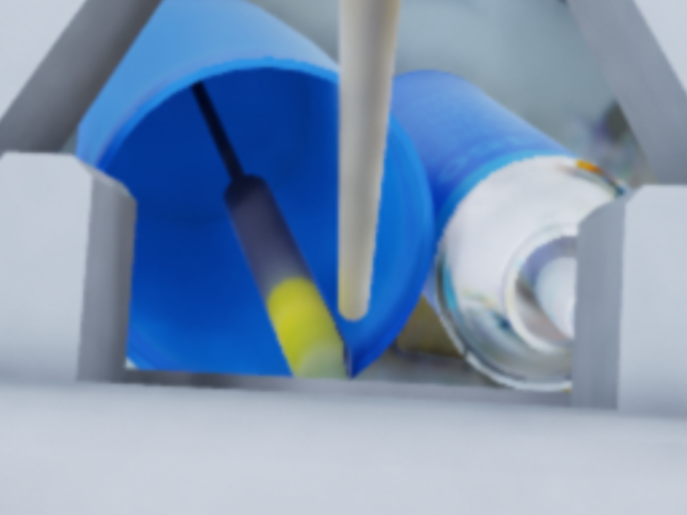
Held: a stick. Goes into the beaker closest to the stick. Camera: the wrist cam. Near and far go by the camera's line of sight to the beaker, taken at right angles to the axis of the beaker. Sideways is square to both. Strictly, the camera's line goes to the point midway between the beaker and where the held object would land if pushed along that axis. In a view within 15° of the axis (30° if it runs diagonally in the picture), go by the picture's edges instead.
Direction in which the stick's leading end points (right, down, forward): [-0.03, 0.37, 0.93]
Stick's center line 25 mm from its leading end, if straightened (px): x=375, y=341
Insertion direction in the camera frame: [-0.19, -0.04, 0.98]
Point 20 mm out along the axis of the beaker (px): x=272, y=257
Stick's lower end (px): x=353, y=305
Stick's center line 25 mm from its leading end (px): x=354, y=285
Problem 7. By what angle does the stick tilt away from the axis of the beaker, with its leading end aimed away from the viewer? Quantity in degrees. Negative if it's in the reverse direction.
25
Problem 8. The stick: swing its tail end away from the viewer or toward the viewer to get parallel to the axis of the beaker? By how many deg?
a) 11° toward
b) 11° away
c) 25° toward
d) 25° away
d
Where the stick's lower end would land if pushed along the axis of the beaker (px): x=335, y=275
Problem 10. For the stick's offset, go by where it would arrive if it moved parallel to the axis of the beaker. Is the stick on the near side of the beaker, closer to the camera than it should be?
No
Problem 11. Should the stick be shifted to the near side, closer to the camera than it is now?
Yes
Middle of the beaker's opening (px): x=260, y=233
